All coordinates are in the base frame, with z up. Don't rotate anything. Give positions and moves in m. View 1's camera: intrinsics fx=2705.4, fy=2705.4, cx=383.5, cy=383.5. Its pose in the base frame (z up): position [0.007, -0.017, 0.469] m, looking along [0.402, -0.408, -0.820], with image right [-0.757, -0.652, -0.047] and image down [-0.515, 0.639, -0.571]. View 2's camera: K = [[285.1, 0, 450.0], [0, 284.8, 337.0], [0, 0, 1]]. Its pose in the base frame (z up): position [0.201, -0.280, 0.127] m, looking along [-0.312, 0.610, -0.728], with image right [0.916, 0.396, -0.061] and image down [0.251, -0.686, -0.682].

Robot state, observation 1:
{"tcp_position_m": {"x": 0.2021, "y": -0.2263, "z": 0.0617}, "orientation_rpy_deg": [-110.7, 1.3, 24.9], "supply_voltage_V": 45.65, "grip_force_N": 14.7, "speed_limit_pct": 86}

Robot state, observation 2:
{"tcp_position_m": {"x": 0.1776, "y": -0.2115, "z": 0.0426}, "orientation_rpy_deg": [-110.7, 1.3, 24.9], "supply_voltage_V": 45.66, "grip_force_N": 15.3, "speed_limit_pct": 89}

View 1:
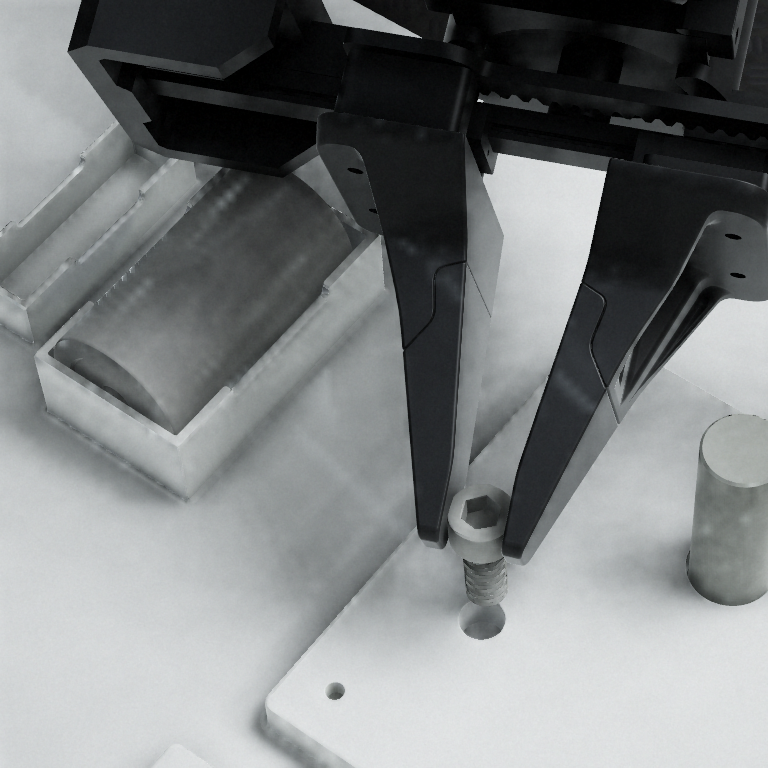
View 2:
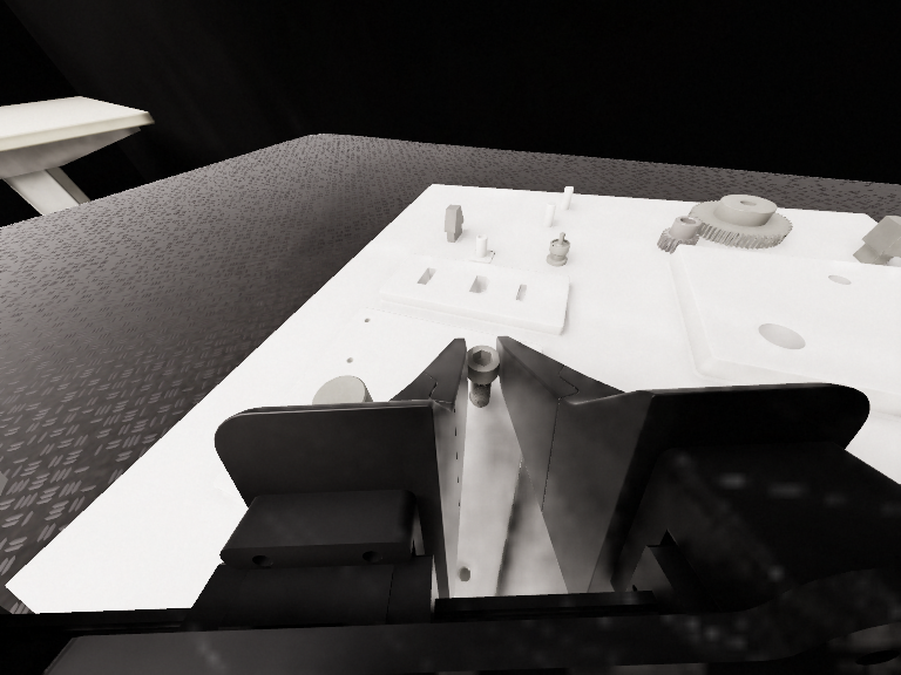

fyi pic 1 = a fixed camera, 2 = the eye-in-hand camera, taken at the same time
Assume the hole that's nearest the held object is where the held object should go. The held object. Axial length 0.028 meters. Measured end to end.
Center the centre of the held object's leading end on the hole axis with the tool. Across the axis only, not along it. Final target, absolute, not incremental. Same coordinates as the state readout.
{"x": 0.1758, "y": -0.2077, "z": 0.0426}
